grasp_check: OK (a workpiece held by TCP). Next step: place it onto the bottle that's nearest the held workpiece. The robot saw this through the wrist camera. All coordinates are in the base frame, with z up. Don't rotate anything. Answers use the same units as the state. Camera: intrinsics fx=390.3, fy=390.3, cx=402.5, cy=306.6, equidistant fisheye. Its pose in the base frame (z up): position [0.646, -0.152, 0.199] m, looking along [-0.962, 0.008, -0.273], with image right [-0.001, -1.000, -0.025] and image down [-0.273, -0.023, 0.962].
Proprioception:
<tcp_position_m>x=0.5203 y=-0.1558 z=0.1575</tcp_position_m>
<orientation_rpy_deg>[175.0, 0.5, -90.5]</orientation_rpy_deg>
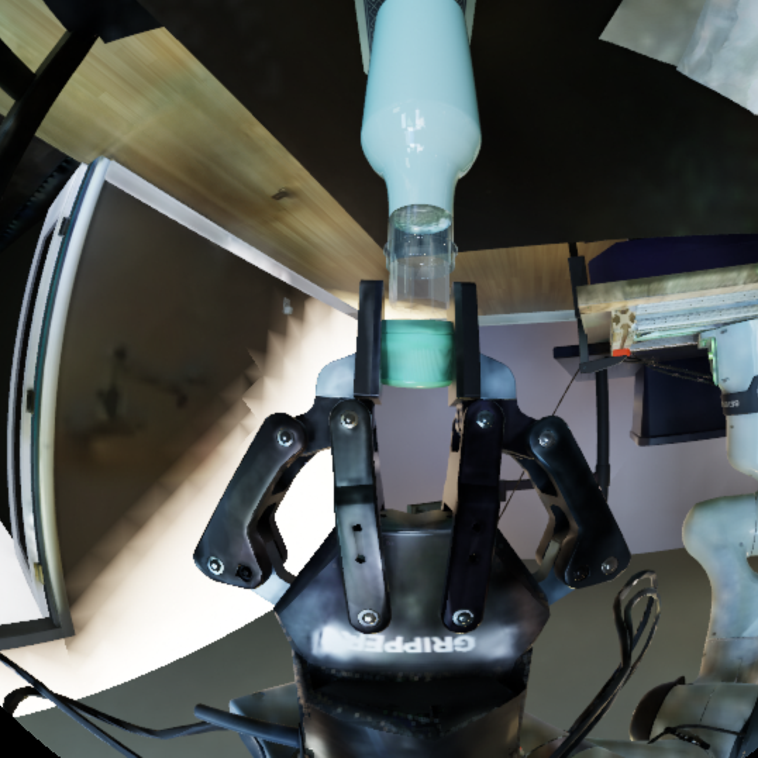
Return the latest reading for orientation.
[175.0, 0.5, -90.5]
